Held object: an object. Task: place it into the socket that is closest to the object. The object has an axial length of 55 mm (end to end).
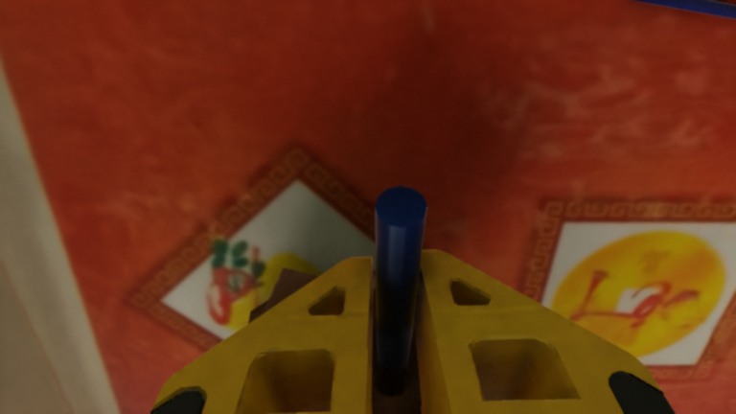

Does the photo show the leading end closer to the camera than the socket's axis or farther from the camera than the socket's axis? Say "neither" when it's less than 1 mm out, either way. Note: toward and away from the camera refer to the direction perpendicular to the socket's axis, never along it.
farther

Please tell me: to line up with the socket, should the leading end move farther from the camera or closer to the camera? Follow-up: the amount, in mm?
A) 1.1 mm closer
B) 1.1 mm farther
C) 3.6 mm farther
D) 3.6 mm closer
D

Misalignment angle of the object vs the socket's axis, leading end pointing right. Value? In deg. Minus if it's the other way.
3

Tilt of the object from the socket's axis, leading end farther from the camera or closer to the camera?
farther

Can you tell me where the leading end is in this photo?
(393, 358)

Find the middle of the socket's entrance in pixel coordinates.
(391, 379)

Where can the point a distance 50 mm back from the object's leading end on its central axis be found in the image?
(400, 225)

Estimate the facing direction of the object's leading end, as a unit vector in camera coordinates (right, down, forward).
[0.02, 0.59, 0.80]

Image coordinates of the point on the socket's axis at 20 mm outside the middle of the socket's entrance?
(400, 330)

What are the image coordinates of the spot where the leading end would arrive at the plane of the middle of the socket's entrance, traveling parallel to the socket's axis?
(392, 363)

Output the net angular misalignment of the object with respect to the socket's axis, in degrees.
7°
